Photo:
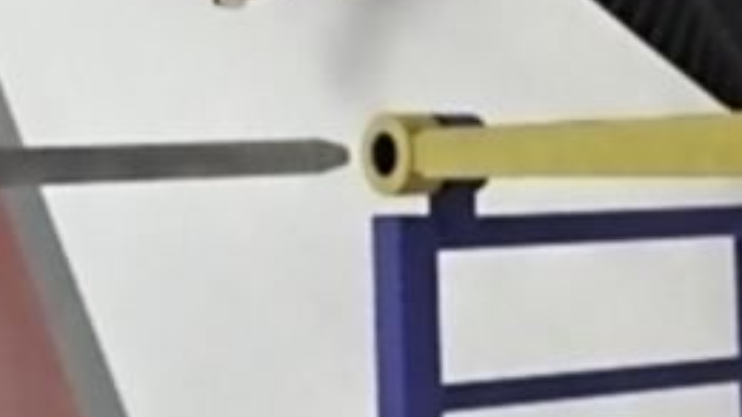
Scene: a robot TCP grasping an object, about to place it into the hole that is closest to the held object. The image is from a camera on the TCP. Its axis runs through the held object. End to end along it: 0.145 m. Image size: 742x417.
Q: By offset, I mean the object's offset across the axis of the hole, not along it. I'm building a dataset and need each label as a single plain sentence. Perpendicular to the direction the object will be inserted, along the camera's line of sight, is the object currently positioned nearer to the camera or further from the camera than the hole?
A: It is positioned nearer to the camera.
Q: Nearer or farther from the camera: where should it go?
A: farther
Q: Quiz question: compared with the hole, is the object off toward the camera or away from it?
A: Toward it
